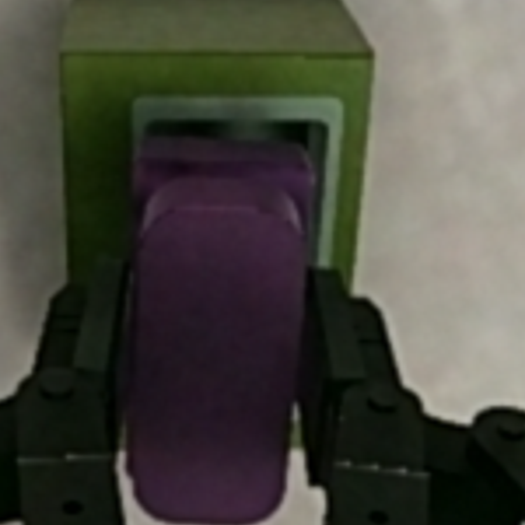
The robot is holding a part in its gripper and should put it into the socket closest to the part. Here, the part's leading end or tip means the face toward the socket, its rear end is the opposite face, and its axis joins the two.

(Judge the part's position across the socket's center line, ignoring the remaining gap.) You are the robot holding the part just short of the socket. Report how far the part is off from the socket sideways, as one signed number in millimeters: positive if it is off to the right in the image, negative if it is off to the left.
-4.0 mm

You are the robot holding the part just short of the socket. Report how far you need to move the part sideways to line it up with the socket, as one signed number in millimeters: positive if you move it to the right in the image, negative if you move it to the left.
+4.0 mm

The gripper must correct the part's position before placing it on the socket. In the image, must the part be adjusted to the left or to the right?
To the right

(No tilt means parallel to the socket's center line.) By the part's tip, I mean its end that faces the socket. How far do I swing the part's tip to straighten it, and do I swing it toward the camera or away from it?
11°, toward the camera

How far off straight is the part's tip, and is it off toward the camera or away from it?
11°, away from the camera
